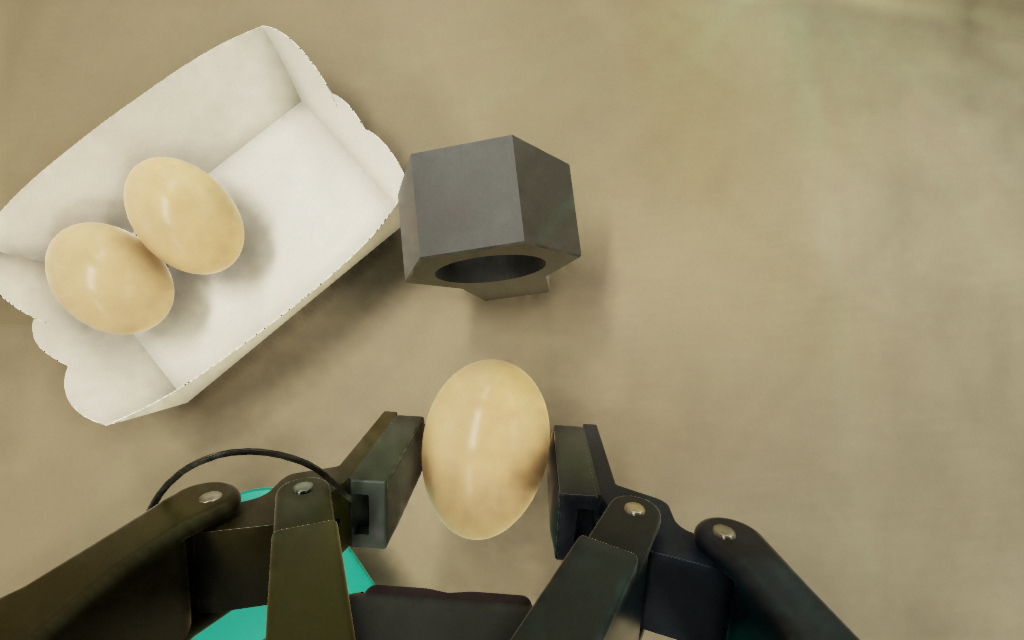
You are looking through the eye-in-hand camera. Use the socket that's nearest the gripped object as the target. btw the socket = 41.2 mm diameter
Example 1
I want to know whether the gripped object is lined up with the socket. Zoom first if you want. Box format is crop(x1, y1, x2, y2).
crop(220, 110, 750, 640)
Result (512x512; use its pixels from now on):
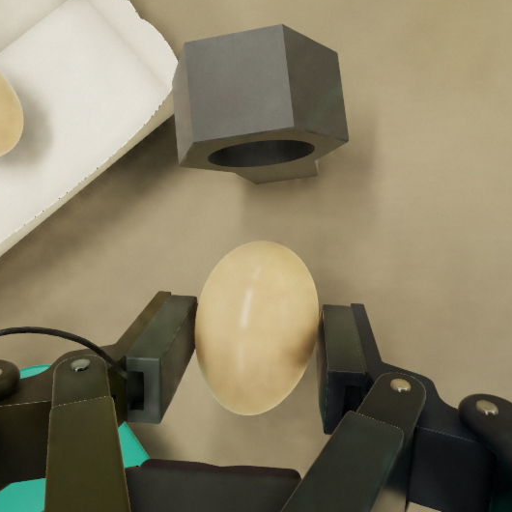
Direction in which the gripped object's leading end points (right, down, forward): [0.15, -0.99, -0.02]
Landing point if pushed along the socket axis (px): (259, 146)
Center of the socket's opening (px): (261, 154)
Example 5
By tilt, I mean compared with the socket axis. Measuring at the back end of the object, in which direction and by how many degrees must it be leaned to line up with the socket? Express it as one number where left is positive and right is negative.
-15°
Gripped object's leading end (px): (269, 241)
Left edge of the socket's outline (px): (208, 160)
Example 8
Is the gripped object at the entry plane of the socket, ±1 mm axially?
No
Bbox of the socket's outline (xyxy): [207, 139, 314, 167]
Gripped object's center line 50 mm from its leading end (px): (247, 382)
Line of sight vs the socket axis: 77°
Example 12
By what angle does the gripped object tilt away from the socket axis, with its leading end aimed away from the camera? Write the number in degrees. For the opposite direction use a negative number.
-9
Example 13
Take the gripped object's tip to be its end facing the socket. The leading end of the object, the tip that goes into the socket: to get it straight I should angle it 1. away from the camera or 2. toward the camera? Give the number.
1
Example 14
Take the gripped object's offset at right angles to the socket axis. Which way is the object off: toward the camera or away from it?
Toward the camera, 13.1 mm.
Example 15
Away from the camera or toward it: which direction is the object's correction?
Away from the camera.
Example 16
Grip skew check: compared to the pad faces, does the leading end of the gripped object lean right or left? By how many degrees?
Right, 6°
